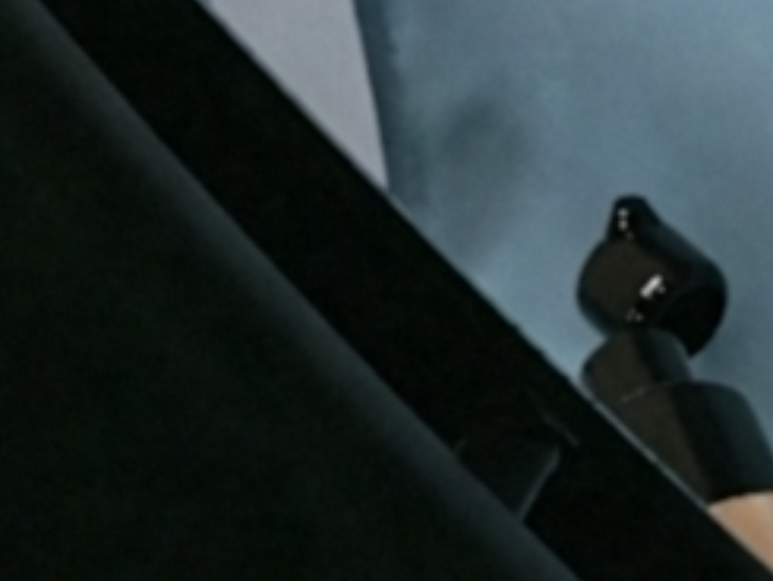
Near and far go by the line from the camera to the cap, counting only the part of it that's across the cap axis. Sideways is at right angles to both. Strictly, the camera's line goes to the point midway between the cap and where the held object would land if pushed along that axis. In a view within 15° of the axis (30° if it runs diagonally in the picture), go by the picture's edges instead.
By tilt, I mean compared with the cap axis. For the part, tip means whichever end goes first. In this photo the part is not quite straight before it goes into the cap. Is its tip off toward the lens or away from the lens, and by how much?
Away from the lens, 9.2°

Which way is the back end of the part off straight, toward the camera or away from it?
Toward the camera, by 9.2°.

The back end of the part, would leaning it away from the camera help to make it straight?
Yes

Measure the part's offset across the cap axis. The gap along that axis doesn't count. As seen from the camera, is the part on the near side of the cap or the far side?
near

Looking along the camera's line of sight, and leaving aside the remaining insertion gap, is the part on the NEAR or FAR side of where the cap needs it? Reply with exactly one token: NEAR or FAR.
NEAR

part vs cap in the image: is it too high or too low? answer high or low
low

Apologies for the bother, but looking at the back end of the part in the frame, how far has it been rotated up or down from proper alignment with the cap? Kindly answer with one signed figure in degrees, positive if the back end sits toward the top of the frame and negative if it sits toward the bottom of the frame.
-18.2°
